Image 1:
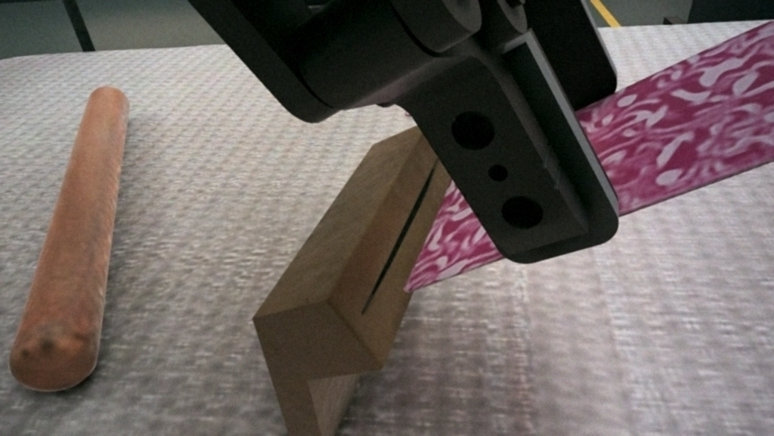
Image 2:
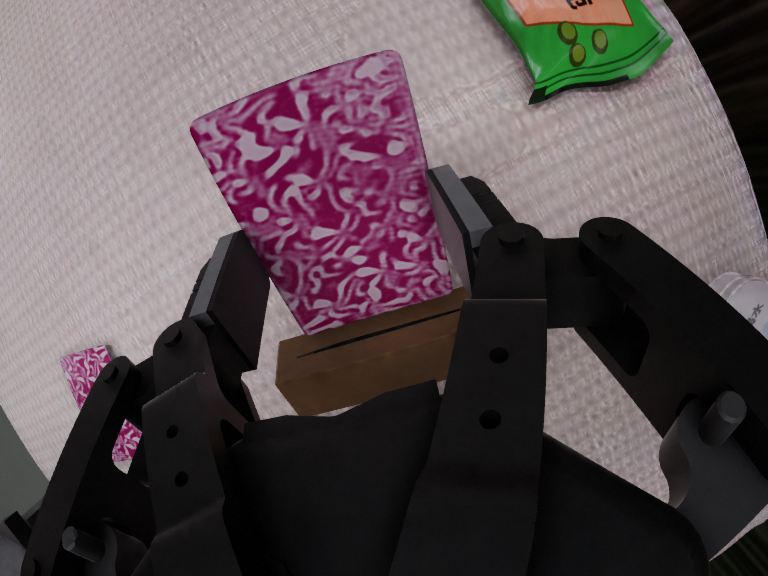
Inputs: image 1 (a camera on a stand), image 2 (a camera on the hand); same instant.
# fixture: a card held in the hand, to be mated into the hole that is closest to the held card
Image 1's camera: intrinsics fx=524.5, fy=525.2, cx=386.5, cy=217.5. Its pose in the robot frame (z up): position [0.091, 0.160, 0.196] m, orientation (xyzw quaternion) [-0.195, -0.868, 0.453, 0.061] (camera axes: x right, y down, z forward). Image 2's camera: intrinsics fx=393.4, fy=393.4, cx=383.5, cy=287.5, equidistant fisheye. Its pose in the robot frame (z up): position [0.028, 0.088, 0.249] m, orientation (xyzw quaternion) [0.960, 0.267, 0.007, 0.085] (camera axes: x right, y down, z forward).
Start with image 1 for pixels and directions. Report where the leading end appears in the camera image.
(432, 224)
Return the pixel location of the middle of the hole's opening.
(408, 224)
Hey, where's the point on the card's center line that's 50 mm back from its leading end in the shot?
(611, 147)
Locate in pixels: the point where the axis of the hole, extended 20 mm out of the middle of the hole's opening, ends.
(471, 204)
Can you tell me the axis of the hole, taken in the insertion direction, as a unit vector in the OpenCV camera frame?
[-0.79, 0.27, 0.54]
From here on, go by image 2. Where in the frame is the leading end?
(378, 314)
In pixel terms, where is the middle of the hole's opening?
(385, 330)
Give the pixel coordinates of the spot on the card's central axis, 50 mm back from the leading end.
(333, 201)
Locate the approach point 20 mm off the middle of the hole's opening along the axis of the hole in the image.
(369, 290)
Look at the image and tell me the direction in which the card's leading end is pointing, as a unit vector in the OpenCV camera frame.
[0.25, 0.69, 0.68]
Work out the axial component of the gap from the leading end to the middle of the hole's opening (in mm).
6.3 mm
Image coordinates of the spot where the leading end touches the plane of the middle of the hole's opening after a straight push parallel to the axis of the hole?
(383, 326)
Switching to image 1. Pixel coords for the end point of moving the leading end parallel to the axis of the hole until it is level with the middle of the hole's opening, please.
(413, 229)
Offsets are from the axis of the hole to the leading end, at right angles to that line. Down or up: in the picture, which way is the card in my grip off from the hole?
down
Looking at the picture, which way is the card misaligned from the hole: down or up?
Down
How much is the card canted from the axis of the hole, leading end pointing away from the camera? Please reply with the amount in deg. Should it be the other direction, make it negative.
2.9
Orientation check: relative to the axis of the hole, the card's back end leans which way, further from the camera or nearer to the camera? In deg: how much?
nearer, 2.9°
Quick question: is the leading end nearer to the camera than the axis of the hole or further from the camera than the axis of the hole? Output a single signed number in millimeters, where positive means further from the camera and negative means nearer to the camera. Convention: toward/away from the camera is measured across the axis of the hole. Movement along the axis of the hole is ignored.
1.5
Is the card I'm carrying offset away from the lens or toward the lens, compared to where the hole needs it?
It's offset away from the lens.
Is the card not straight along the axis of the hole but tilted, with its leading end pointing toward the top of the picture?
no
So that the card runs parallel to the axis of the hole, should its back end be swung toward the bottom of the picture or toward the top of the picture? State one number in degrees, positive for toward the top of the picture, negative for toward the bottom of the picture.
-5.0
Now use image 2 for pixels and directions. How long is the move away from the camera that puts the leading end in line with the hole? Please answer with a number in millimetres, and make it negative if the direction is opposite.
-2.4
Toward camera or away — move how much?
2.4 mm toward the camera.
